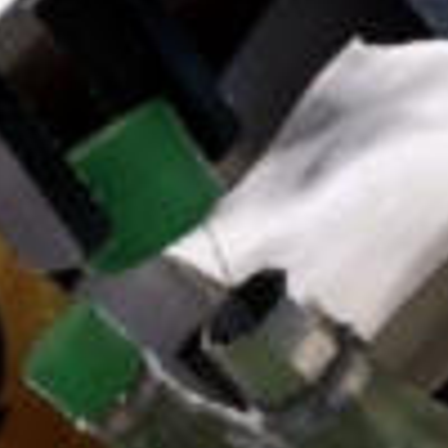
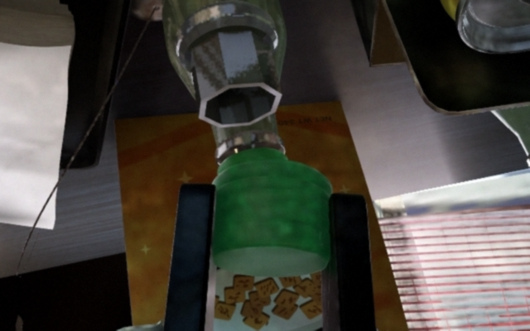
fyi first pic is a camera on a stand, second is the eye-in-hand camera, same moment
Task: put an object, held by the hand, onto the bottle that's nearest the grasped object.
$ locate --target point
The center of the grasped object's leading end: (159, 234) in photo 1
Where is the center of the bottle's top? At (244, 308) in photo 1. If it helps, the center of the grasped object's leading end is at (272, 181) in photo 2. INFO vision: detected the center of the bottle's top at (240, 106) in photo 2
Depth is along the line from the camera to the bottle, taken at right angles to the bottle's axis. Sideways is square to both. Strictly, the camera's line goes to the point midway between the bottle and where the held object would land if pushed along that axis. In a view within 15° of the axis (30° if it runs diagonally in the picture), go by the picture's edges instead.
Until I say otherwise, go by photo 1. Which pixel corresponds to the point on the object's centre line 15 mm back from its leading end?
(106, 156)

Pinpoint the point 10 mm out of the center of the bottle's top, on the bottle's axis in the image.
(206, 269)

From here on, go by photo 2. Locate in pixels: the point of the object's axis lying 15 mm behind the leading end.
(270, 248)

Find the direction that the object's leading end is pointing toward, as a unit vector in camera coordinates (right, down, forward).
[0.03, -0.90, 0.43]

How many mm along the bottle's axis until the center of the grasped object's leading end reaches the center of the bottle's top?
21.4 mm

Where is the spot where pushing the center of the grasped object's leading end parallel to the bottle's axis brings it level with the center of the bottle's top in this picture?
(253, 98)

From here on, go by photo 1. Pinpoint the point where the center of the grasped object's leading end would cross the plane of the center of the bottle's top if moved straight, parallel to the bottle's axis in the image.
(244, 321)

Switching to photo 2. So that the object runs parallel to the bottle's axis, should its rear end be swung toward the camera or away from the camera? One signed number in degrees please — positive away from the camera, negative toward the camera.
3

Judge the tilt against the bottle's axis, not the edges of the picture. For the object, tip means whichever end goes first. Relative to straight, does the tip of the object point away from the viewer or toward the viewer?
away

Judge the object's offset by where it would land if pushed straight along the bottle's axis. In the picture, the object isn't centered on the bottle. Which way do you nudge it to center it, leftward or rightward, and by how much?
Leftward, 3.5 mm

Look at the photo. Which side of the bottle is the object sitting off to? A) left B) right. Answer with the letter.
B

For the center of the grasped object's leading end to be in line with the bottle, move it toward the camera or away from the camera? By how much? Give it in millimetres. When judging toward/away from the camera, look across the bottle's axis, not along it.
Away, 2.4 mm

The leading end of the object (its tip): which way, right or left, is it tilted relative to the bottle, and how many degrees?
Right, 12°

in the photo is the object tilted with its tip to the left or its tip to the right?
right
